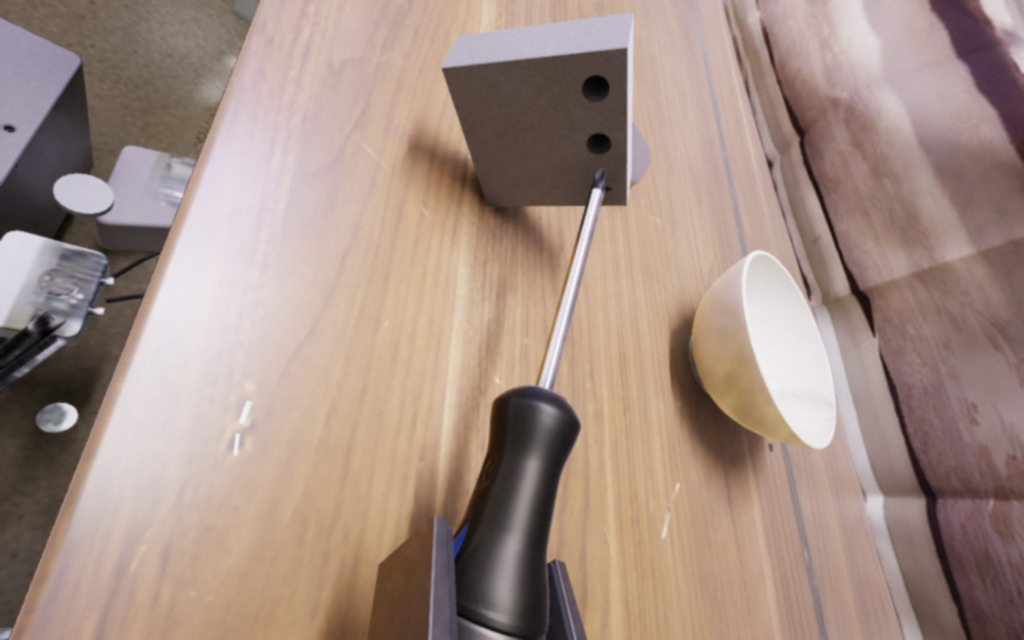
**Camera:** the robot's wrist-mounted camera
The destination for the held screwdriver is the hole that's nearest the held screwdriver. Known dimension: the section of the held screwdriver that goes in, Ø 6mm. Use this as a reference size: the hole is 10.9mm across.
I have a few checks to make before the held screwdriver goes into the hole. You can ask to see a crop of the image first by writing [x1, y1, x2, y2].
[530, 100, 670, 240]
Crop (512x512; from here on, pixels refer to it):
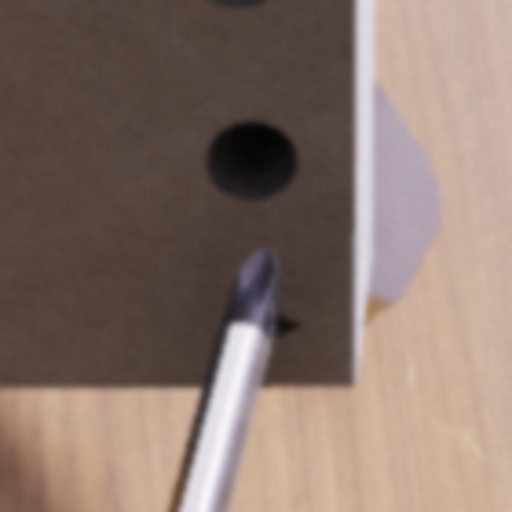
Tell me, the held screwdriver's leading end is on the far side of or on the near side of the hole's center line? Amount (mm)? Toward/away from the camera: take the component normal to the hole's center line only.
Near side, 1.7 mm
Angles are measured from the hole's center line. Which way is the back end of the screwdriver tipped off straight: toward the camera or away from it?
The back end is tipped away from the camera.
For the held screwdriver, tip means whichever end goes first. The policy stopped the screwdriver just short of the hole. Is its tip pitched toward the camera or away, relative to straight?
Its tip is pitched toward the camera.
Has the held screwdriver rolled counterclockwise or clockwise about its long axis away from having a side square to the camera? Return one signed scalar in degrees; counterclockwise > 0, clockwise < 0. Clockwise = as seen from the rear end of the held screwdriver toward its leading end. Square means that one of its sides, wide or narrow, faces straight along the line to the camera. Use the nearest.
+14.7
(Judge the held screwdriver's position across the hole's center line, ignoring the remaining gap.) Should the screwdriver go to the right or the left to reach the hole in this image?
The left
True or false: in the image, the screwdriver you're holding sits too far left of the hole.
False
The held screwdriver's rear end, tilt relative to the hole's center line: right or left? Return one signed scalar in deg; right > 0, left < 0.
-3.9
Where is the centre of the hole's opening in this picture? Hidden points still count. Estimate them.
[251, 162]
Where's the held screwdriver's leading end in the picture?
[267, 253]
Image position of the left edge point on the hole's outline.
[206, 156]
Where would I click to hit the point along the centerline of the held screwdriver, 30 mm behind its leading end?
[212, 454]
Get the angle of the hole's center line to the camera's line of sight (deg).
36.0°
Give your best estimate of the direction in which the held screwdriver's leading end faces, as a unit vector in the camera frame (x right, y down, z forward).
[0.28, -0.86, 0.43]
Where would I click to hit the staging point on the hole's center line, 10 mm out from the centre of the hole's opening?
[241, 215]
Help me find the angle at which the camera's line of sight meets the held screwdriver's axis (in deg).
43.6°
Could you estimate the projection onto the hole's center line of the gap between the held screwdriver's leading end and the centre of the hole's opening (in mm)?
18.2 mm
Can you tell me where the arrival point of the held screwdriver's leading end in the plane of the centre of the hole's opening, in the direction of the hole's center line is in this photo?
[284, 153]
